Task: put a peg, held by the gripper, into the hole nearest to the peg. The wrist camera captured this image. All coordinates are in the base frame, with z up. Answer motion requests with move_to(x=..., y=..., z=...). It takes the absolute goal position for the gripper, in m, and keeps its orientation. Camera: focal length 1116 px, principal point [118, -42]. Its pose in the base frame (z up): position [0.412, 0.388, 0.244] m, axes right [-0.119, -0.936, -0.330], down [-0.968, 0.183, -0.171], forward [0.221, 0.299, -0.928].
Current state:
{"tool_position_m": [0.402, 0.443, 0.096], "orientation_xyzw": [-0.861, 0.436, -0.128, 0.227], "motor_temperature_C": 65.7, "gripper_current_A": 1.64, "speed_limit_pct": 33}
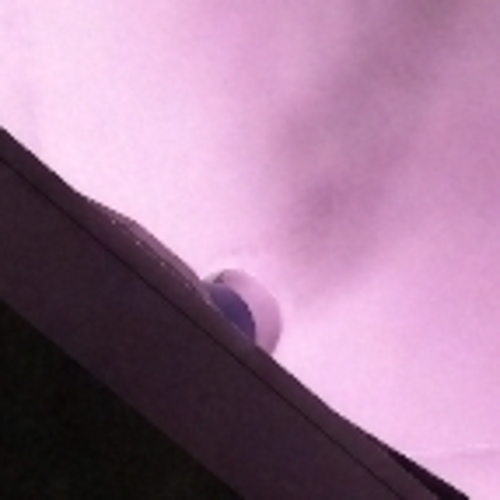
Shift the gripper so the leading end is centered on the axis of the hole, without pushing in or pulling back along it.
move_to(x=0.401, y=0.446, z=0.096)
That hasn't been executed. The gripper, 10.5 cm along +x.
move_to(x=0.507, y=0.443, z=0.096)
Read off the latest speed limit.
33%
